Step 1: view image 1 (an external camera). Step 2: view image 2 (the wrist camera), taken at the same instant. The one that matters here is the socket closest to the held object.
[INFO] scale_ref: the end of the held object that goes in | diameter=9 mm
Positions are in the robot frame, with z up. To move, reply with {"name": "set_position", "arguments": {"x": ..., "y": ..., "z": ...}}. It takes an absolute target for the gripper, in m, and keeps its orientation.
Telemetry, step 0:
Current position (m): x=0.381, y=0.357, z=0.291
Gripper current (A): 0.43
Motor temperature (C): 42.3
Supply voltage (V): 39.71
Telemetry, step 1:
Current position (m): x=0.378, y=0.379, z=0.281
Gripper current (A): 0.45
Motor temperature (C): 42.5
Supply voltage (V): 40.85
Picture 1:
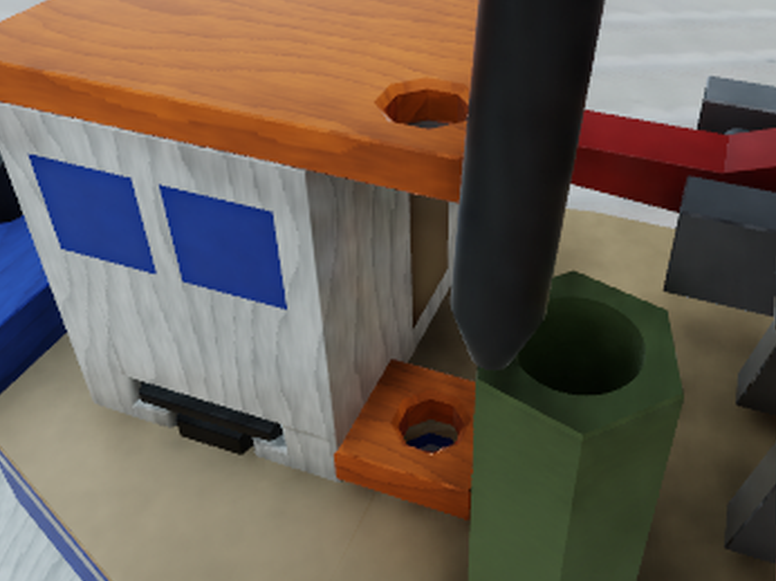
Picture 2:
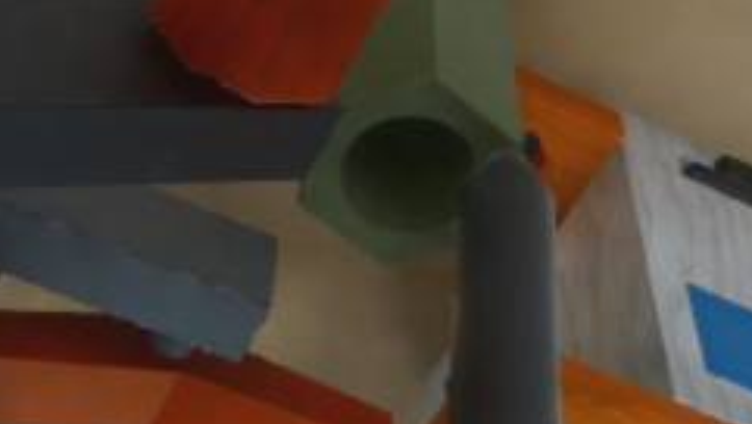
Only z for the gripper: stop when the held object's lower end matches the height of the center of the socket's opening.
{"name": "set_position", "arguments": {"x": 0.378, "y": 0.379, "z": 0.279}}

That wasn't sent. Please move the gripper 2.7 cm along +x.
{"name": "set_position", "arguments": {"x": 0.405, "y": 0.379, "z": 0.281}}

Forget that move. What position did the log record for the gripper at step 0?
x=0.381, y=0.357, z=0.291
